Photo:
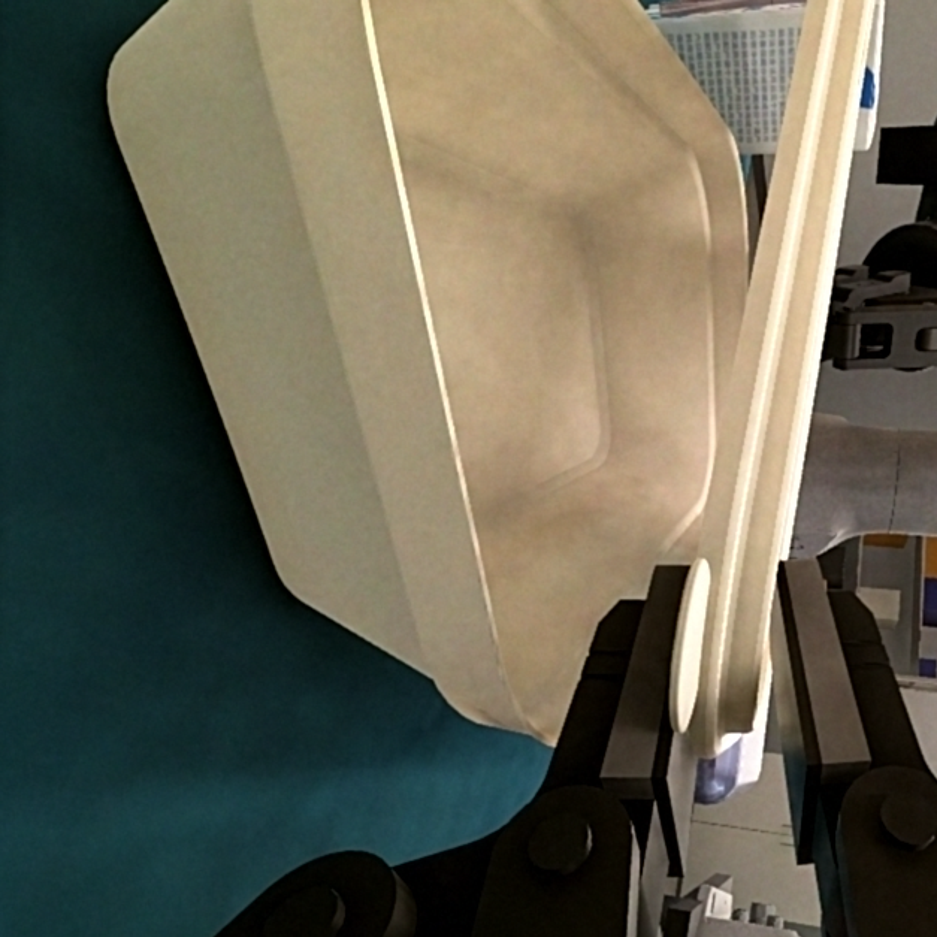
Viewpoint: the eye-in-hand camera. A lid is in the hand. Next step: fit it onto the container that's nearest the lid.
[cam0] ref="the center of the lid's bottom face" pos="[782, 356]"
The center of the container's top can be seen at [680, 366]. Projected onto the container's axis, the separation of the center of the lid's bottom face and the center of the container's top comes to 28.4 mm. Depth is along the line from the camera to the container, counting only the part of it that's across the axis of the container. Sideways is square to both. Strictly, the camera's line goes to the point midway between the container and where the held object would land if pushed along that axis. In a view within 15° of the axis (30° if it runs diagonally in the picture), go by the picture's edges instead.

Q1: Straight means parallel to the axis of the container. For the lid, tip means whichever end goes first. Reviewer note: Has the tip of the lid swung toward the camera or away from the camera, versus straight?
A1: The tip has swung 4° toward the camera.
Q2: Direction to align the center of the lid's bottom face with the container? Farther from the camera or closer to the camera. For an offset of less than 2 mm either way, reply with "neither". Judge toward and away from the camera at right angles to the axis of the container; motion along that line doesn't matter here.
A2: farther
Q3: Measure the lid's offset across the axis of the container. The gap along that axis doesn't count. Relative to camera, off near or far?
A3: Near
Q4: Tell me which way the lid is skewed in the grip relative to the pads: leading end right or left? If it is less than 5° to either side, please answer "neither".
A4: left
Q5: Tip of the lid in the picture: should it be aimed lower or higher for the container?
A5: lower
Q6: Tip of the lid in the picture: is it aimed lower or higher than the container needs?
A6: higher
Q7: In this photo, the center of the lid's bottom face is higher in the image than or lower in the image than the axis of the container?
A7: higher
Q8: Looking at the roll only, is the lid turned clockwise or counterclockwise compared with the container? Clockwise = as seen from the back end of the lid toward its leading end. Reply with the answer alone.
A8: counterclockwise
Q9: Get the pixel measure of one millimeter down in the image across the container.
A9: 4.0
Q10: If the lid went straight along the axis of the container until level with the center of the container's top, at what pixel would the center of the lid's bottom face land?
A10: [671, 353]
